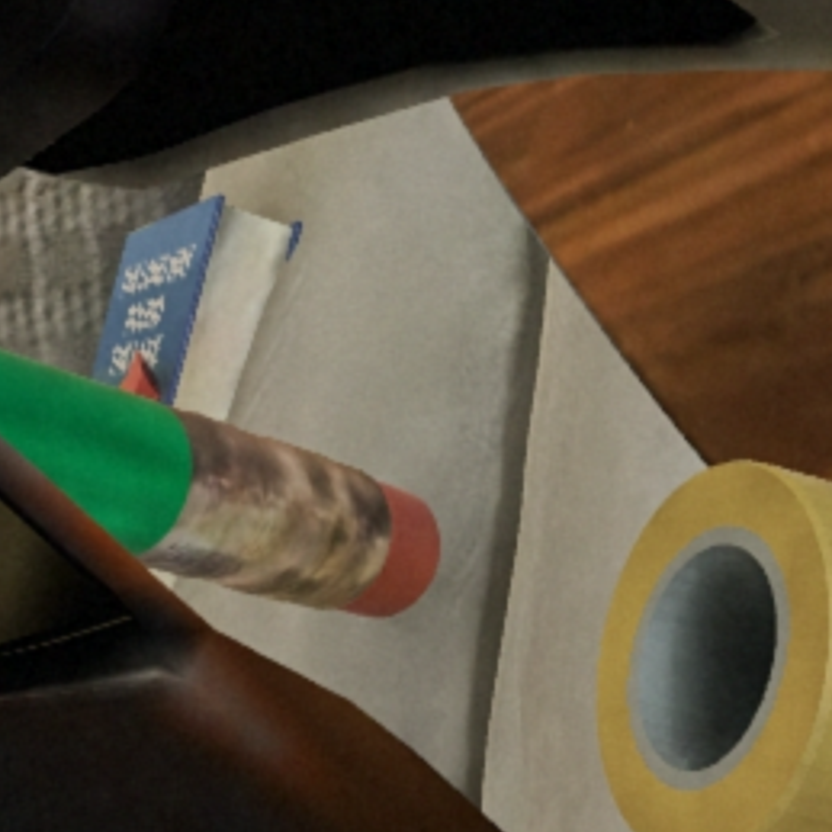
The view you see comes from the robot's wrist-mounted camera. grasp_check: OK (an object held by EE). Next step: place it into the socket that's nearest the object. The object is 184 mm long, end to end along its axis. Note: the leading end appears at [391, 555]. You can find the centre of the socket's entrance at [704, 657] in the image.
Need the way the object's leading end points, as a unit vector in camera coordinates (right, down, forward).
[0.68, 0.28, 0.67]

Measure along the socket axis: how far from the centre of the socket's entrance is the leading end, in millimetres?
22.8 mm

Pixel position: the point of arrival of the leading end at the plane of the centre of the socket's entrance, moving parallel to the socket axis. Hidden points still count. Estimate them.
[699, 632]

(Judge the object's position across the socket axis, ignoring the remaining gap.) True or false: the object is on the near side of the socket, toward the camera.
False

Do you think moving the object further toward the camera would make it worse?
No

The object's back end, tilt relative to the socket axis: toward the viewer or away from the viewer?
toward

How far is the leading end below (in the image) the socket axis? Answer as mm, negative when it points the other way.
-1.5
